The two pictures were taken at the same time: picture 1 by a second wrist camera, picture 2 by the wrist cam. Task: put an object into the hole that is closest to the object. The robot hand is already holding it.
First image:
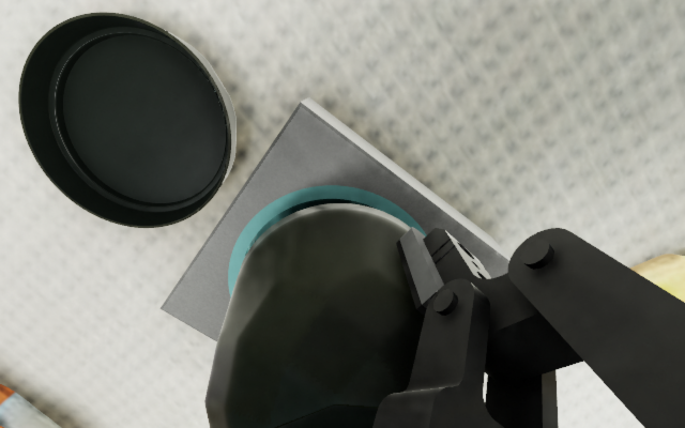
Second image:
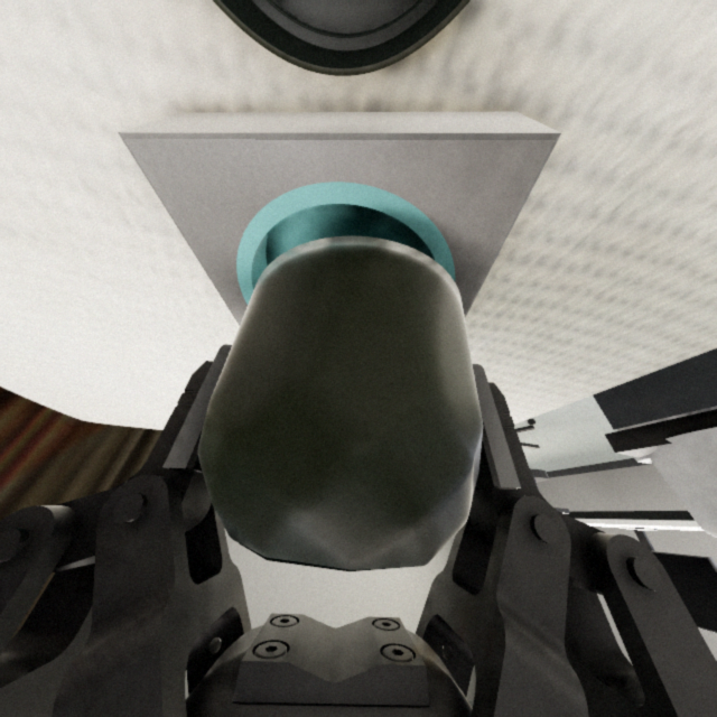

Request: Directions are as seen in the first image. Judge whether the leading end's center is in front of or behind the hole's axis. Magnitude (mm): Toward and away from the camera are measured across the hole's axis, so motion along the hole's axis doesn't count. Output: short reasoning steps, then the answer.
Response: The first image: leading end at [339, 296], hole at [334, 288]
The second image: leading end at [357, 329], hole at [346, 306]
Let g be the gap along the axis, d the offset away from the first image's camera, and s the offset to the right in the first image
s ≈ 2.4 mm
In the first image it looks 3.1 mm out along the axis: 0.52 g + 0.85 d - 0.01 s = 3.1
In the second image it looks 5.3 mm across the axis (right is positive): -0.75 d + 0.66 s = 5.3
Solving: g = 14.1 mm, d = -5.0 mm
Answer: in front, 5.0 mm

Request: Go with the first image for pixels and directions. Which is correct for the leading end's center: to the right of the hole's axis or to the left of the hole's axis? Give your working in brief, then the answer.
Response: Leading end at [339, 296], hole at [334, 288]
Gap along the axis ≈ 13.9 mm
Pushed straight in, it lands at [340, 278]
Its miss has a component of 5.9 px to the right
Scale that way ≈ 2.41 px/mm
Offset = 5.9 / 2.41 = 2.4 mm
Answer: right

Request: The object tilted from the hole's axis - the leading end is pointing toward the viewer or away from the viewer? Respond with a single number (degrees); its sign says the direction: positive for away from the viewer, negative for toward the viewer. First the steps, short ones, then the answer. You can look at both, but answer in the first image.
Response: If it were straight, the object would be seen about 33° from end-on
It's seen about 37° from end-on
Its back end leans 37 - 33 = 4° away from the viewer, so its leading end points toward the viewer
Answer: -4

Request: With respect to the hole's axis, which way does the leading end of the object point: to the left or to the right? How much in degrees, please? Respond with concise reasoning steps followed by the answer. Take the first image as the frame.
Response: Leading end at [339, 296]
50 mm back along its center line: [346, 415]
If it were straight, that would be at [333, 406]
The difference has a component of 14.1 px to the right
At about 3.94 px/mm, that's 14.1 / 3.94 = 3.6 mm
Its back end leans asin(3.6 / 50) = 4° that way, so its leading end points to the left
Answer: left, 4°
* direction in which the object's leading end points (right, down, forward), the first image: [-0.04, -0.41, 0.91]
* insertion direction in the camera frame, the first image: [0.03, -0.35, 0.94]
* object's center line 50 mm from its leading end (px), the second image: [344, 470]
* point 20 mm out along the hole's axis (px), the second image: [342, 341]
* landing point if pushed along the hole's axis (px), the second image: [358, 305]

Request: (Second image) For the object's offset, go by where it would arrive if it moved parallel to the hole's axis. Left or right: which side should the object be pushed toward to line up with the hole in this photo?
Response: left
